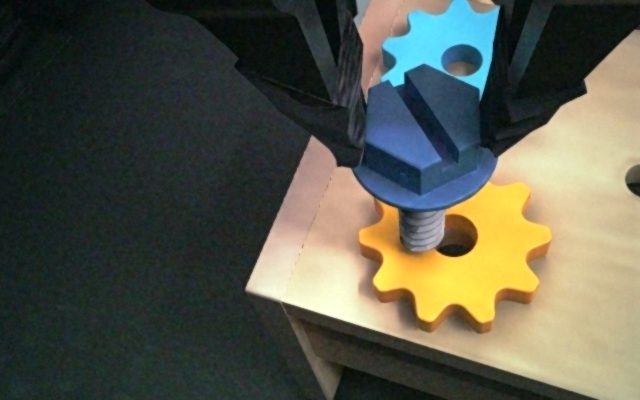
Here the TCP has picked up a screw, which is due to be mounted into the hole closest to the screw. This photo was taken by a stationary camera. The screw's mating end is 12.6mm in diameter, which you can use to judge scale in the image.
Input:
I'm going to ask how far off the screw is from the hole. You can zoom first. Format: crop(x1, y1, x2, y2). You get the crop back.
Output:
crop(330, 140, 530, 340)
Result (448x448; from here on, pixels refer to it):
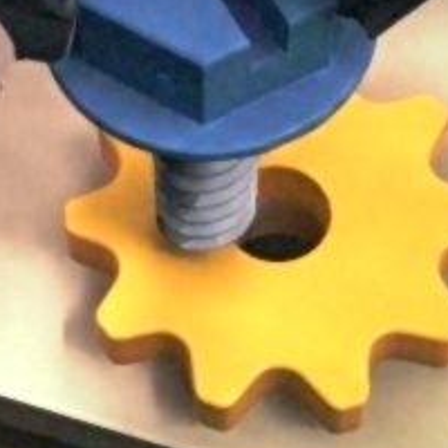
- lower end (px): (200, 216)
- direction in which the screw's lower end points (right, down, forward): [0.12, 0.48, 0.87]
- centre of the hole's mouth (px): (276, 213)

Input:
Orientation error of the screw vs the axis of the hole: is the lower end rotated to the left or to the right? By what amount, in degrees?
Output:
1 deg left
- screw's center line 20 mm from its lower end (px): (200, 140)

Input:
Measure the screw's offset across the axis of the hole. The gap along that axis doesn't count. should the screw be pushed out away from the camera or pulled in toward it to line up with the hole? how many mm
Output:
pushed out away from the camera, 1.6 mm
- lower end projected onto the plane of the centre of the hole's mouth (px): (200, 222)
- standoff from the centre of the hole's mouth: 1.8 mm

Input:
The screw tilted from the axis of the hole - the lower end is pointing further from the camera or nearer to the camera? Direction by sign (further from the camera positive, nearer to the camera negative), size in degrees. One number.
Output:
0
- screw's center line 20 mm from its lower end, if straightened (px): (198, 140)
